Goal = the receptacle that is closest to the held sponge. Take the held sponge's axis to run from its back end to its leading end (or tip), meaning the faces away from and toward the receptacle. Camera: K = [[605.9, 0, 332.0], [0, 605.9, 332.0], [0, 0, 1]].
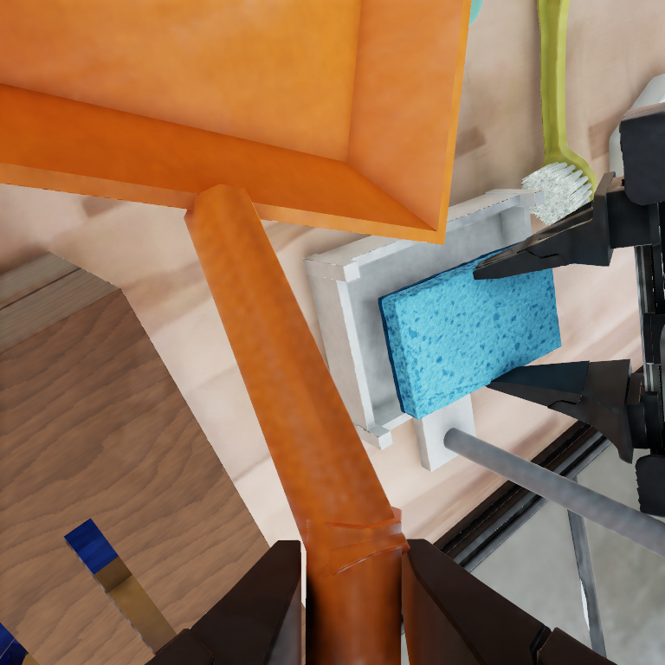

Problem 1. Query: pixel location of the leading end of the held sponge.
(466, 321)
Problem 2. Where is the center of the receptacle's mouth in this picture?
(452, 311)
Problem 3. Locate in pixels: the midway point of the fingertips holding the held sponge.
(475, 323)
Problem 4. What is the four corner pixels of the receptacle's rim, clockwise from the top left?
(343, 271), (523, 201), (536, 341), (375, 430)
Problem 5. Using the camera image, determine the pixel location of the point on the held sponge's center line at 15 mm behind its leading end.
(485, 326)
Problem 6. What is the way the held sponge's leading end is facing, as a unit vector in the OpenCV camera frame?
[-0.48, -0.17, 0.86]
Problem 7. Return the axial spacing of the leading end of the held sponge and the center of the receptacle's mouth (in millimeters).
8.2 mm
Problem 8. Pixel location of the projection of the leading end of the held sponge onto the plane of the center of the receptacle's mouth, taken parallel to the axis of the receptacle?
(455, 319)
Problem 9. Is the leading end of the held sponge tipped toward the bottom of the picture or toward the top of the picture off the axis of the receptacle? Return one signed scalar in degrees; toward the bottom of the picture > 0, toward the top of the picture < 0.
1
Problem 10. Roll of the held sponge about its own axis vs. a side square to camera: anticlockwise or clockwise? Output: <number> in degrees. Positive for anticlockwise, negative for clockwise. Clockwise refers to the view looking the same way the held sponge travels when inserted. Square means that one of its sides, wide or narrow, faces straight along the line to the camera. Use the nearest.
30
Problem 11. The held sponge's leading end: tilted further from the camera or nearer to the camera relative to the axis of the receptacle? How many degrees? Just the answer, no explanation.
further, 5°
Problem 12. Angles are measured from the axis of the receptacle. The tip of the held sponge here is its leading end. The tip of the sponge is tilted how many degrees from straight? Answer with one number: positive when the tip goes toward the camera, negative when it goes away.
-5°
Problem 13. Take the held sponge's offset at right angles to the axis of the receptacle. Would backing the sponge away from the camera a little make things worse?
Yes
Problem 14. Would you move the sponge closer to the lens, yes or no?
Yes
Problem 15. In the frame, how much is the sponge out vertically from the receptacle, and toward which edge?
3.9 mm, toward the bottom edge
